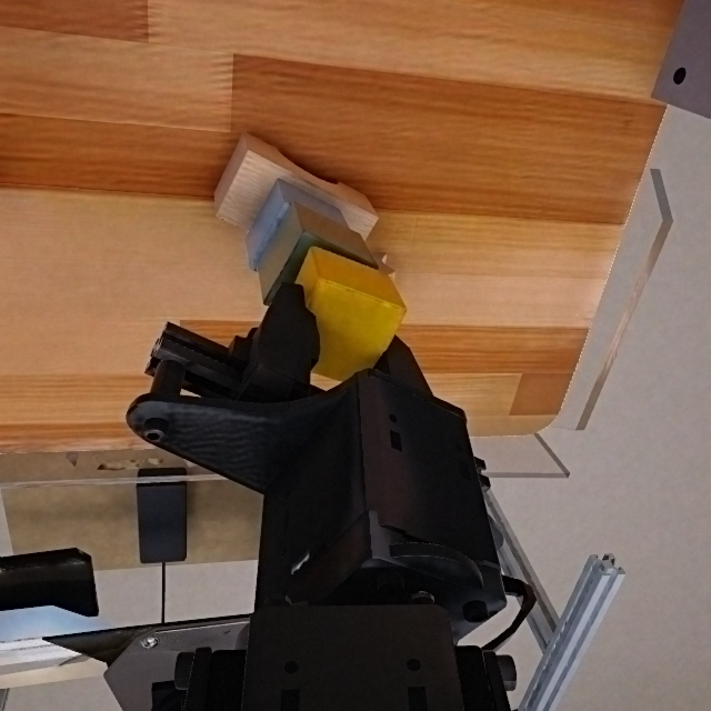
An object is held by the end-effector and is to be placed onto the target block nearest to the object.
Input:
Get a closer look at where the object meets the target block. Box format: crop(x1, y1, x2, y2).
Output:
crop(230, 180, 480, 430)
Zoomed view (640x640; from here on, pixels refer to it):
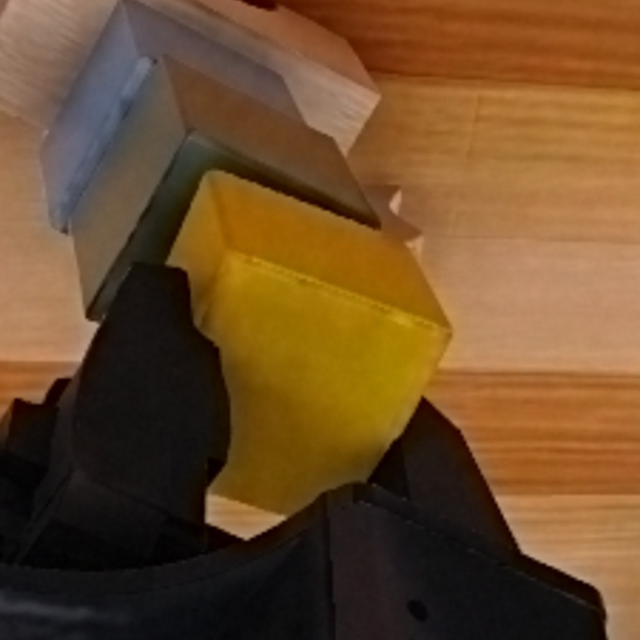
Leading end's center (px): [263, 301]
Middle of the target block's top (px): [234, 271]
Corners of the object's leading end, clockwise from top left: [207, 162], [408, 239], [315, 427], [120, 362]
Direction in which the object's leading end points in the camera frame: [-0.15, -0.48, 0.86]
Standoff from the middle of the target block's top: 4.5 mm
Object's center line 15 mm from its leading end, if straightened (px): [284, 357]
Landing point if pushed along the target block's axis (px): [257, 285]

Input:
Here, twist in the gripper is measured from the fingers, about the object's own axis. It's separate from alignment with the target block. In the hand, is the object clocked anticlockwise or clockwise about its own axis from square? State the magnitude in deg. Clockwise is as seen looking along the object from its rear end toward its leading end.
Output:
Anticlockwise, 7.0°

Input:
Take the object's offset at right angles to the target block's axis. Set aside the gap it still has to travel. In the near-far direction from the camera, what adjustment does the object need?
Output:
Move it nearer the camera.

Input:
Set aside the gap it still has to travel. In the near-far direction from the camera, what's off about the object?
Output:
It's too far from the camera.

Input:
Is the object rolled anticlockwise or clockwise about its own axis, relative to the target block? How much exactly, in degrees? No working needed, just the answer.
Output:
Anticlockwise, 5.8°

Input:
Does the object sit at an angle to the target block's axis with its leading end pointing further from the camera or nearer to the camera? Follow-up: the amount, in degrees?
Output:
Further, 4.5°

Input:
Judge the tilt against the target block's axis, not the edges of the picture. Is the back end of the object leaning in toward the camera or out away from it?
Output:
toward

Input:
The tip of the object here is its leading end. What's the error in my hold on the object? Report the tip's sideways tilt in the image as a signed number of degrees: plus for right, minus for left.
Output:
1.6°

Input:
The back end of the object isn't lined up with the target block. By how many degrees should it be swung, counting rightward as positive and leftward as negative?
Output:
+1.6°

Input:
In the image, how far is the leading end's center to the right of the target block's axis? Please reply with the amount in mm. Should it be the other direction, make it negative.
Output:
2.2

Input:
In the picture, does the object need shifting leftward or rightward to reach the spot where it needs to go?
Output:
It needs shifting leftward.
